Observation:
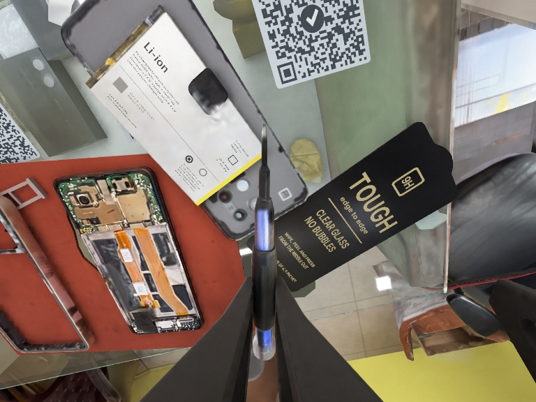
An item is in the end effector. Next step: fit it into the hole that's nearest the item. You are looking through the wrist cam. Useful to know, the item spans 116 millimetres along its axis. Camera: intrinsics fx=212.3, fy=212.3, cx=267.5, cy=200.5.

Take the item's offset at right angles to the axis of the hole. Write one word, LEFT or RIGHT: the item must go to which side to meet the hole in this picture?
LEFT

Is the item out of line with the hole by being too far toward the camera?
Yes
